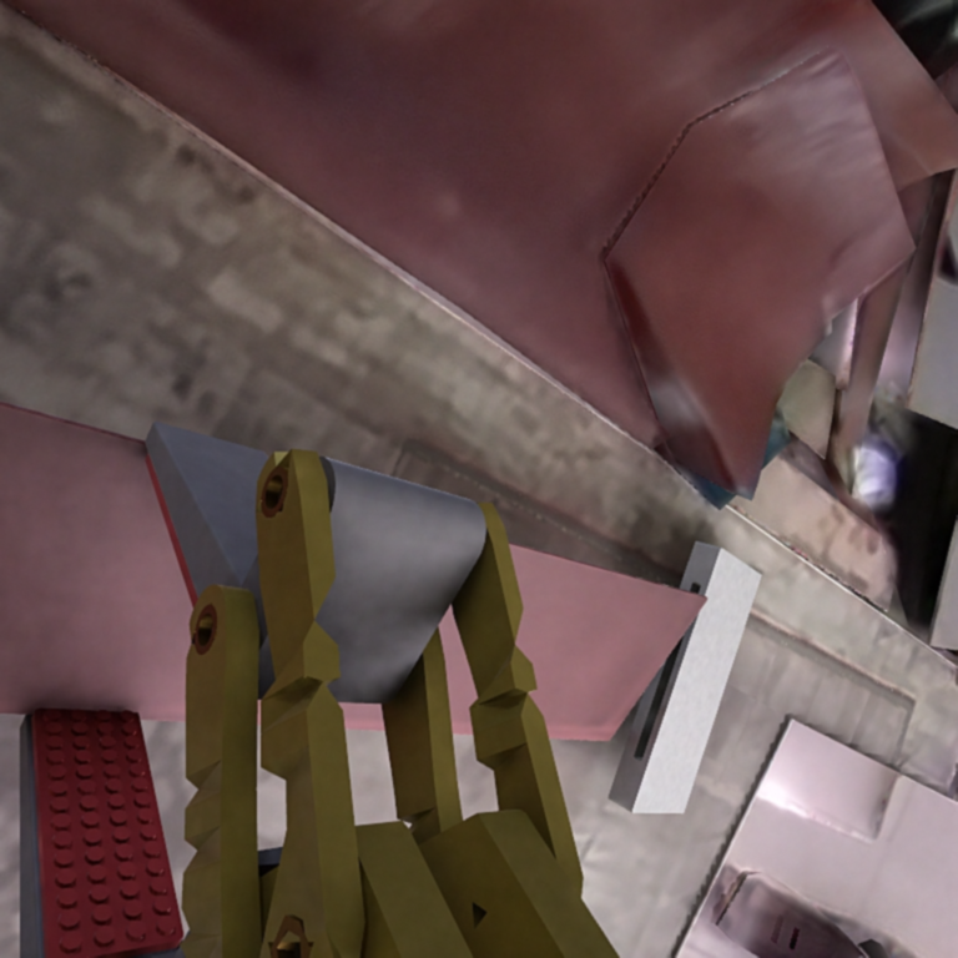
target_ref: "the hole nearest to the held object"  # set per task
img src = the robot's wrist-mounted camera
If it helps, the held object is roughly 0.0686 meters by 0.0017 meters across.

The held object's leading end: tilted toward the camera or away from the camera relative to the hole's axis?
toward
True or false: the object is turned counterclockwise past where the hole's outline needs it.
False
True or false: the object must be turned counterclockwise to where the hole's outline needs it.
True
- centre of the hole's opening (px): (667, 669)
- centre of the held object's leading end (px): (656, 670)
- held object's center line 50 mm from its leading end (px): (567, 657)
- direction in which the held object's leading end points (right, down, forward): [0.74, 0.25, 0.62]
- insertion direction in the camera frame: [0.63, 0.33, 0.70]
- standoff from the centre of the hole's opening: 9.3 mm
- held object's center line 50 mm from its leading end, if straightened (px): (586, 648)
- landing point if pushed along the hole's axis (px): (667, 674)
